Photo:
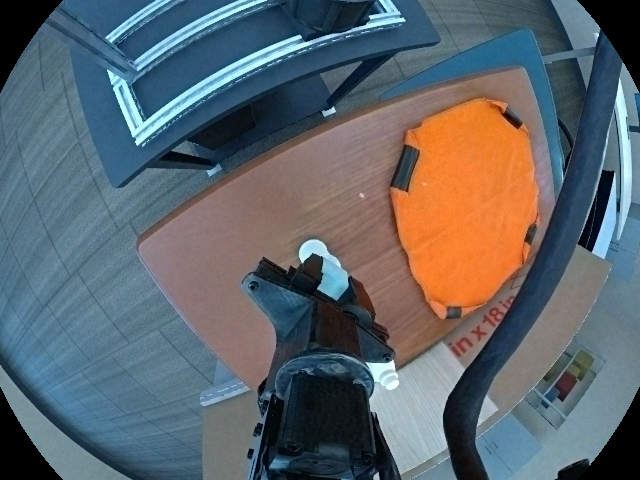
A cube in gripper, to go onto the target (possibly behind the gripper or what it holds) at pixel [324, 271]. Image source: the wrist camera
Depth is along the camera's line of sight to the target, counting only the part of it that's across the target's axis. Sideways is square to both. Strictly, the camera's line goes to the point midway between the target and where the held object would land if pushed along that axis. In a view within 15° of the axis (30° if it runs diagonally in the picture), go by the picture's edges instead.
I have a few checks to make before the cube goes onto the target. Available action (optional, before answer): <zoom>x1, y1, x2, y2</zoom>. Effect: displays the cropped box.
<zoom>280, 220, 380, 320</zoom>
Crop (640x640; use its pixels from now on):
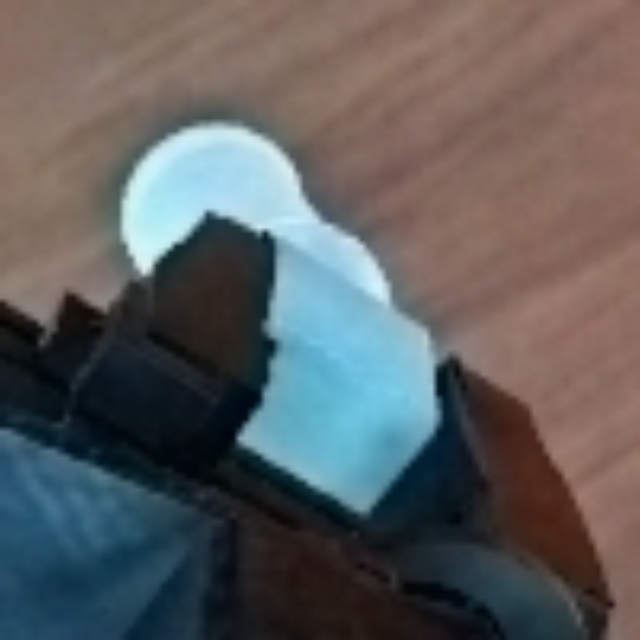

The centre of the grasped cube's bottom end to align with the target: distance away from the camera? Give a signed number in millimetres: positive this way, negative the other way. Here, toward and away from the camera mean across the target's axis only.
-0.2

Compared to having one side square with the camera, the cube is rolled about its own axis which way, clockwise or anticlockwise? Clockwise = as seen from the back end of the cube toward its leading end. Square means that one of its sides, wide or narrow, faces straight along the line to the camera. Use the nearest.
clockwise

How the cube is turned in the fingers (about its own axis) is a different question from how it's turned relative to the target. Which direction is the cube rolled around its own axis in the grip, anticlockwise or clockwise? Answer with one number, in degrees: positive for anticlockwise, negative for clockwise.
-1

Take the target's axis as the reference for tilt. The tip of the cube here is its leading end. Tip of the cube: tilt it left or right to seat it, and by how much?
Left by 15°

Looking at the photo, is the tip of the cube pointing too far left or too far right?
It's pointing too far right.

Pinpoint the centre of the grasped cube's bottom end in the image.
[296, 352]

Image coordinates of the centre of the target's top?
[284, 331]

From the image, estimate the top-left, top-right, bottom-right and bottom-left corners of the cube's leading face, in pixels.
[269, 224], [435, 330], [321, 470], [160, 372]

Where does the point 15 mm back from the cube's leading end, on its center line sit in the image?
[292, 409]

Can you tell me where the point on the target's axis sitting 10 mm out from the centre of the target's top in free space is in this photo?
[303, 362]

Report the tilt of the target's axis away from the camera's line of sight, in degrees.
27

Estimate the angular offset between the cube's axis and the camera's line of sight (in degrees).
27

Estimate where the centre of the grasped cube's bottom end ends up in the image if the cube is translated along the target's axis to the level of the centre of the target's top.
[284, 332]

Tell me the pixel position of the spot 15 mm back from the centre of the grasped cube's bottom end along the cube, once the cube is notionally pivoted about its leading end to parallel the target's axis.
[327, 403]
